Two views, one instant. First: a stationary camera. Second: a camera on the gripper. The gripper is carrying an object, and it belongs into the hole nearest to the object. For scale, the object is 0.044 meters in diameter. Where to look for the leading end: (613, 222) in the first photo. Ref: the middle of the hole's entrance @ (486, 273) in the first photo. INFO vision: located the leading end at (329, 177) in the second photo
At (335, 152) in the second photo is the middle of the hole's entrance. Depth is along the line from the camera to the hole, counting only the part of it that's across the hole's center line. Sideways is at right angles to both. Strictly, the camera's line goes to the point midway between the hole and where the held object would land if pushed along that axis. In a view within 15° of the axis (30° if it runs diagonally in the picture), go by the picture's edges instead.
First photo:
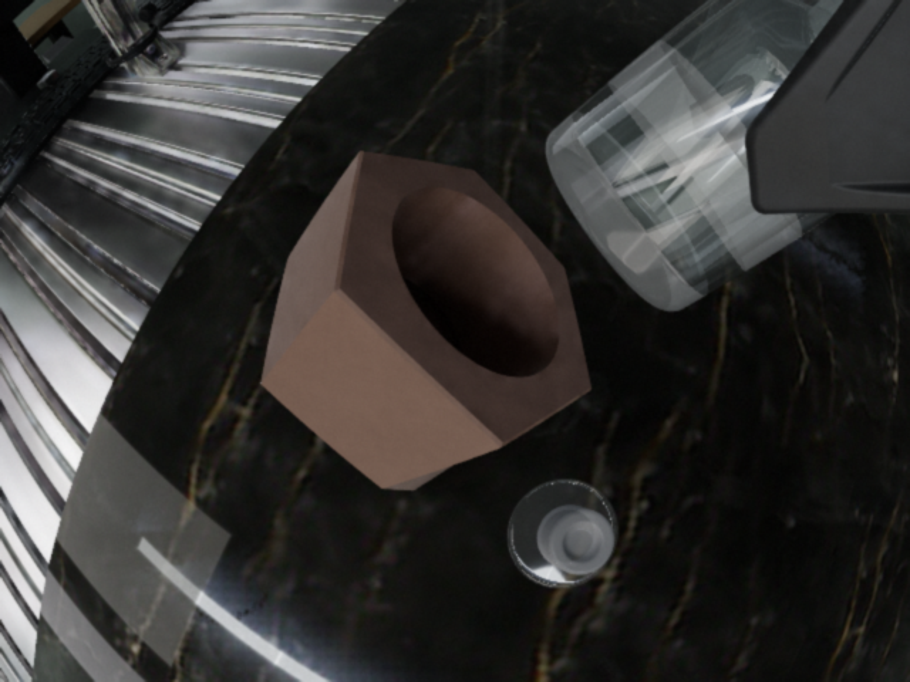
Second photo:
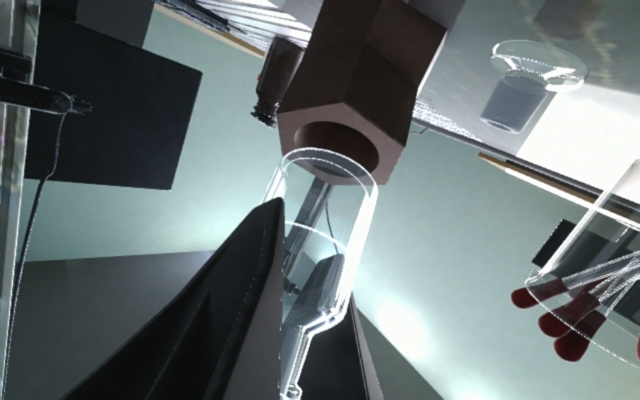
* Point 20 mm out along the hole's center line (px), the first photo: (560, 217)
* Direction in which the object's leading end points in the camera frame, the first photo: [-0.62, 0.44, 0.65]
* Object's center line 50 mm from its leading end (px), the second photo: (287, 290)
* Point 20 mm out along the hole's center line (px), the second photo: (324, 185)
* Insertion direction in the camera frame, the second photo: [0.29, -0.86, 0.42]
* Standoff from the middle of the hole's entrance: 23.9 mm
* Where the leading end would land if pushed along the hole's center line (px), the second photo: (343, 135)
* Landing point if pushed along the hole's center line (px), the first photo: (530, 280)

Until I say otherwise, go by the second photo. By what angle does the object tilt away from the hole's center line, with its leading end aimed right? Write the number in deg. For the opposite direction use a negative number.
1

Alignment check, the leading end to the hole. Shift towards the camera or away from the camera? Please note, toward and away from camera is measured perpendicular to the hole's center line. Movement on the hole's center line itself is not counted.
Away

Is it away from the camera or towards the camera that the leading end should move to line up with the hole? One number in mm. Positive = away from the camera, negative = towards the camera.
14.9

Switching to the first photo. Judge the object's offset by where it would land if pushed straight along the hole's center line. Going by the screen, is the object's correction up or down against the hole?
The correction is up on the screen.

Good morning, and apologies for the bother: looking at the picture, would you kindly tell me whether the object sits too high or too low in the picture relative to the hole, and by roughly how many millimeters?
Too low, by 6.7 mm
